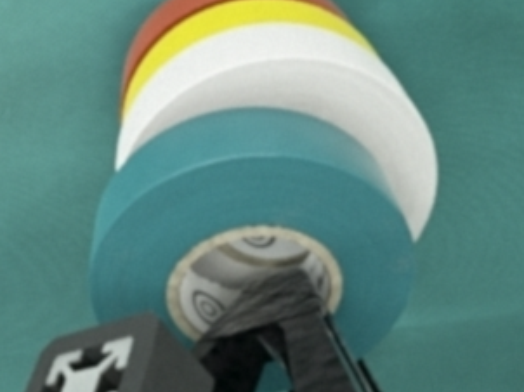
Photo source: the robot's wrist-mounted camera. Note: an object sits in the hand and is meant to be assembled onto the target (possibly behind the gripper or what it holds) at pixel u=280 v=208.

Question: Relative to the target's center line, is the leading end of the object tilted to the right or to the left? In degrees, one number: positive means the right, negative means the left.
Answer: +1

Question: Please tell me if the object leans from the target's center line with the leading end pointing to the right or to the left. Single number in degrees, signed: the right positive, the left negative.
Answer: +1

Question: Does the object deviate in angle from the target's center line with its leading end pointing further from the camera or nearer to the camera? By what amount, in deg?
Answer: 1° further

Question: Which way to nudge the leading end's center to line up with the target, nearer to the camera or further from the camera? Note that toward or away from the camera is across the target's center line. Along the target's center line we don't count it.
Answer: nearer

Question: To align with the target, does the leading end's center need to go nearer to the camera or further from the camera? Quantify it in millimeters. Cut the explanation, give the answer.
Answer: 4.5 mm nearer

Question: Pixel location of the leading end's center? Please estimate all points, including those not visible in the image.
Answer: x=247, y=239

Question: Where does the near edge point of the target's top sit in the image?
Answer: x=251, y=58

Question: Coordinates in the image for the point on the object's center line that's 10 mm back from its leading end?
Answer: x=251, y=268

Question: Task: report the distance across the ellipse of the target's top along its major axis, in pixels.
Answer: 329

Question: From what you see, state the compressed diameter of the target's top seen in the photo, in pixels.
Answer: 262

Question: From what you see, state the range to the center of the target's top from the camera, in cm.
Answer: 15.7 cm

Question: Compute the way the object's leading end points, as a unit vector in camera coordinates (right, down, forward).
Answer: [-0.04, -0.58, 0.81]

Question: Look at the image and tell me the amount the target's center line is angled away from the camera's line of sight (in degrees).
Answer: 38

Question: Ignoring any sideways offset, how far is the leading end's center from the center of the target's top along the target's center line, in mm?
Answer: 3.3 mm

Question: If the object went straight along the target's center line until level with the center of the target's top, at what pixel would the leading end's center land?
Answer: x=246, y=230

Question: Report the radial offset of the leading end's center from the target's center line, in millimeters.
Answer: 10.1
